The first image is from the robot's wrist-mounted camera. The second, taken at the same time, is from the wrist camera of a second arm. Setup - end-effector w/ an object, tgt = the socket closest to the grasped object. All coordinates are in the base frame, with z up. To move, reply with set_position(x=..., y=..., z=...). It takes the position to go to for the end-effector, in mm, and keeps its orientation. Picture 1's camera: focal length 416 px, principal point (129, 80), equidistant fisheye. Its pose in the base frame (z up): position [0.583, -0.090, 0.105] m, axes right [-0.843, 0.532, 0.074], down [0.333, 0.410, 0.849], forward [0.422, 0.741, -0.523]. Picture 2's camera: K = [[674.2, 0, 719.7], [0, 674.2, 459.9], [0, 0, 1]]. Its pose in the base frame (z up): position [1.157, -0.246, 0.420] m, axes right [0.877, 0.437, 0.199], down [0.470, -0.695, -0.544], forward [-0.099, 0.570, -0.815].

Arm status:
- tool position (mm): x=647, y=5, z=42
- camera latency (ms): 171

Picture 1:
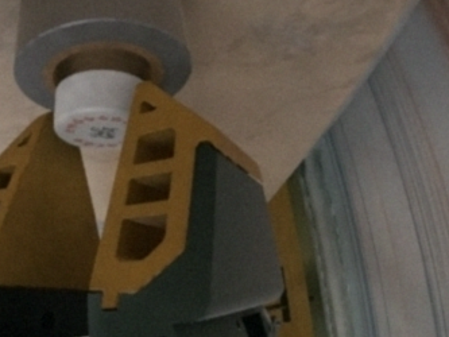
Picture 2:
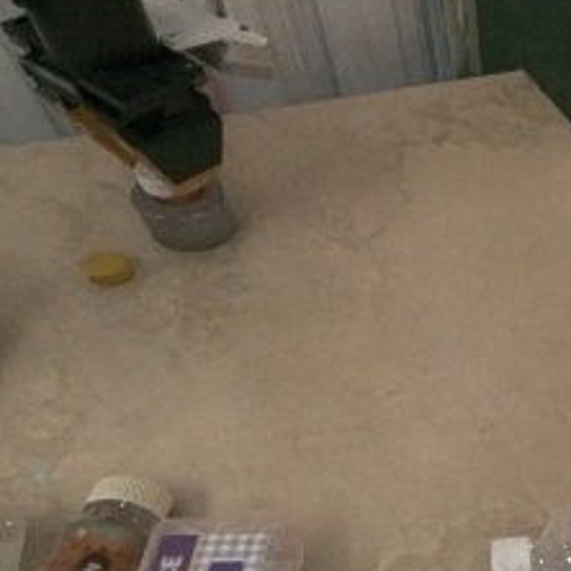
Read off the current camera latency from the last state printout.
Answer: 171 ms
